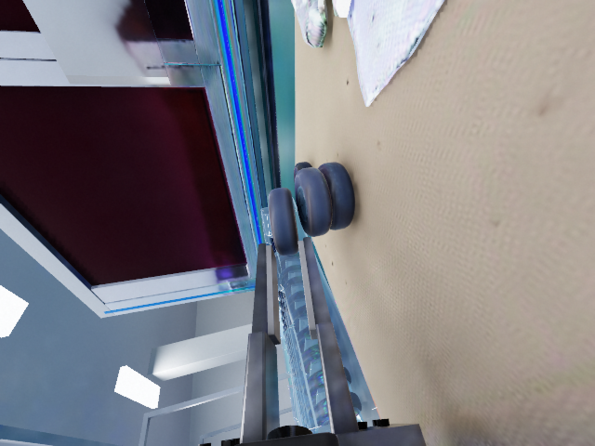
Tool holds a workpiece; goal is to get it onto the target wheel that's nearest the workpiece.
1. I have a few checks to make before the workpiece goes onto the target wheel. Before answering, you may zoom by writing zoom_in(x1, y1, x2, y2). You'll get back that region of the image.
zoom_in(230, 130, 390, 290)
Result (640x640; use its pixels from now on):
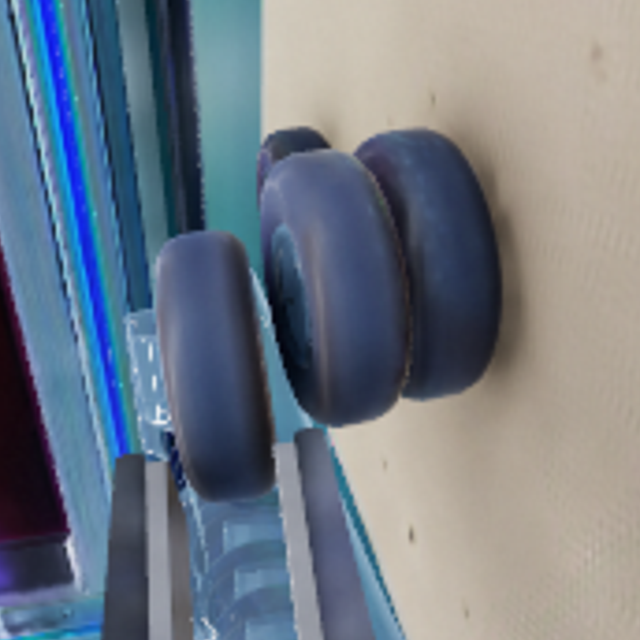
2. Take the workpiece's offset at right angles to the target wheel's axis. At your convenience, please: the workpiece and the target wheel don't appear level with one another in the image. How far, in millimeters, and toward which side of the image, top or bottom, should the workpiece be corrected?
Toward the top, 9.5 mm
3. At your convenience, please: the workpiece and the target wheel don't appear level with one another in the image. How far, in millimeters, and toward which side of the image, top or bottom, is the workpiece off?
Toward the bottom, 9.5 mm
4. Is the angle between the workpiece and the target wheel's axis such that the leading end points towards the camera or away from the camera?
Towards
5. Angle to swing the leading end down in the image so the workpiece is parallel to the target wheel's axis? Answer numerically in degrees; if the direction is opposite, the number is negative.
-1
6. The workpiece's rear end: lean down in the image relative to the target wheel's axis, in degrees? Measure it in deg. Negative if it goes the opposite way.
-1
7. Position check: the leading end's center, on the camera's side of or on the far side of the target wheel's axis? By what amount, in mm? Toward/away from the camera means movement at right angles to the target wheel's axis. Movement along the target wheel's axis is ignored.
Can't tell exactly from this view: probably between 8.0 mm to the camera's side and 5.0 mm to the far side. I'd look again from closer, or from another side.
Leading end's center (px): (264, 360)
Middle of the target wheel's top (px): (284, 297)
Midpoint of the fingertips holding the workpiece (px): (228, 483)
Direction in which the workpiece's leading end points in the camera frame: [0.99, -0.15, -0.01]
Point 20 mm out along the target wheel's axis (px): (159, 317)
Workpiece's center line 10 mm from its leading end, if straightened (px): (203, 371)
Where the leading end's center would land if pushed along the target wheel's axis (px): (290, 356)
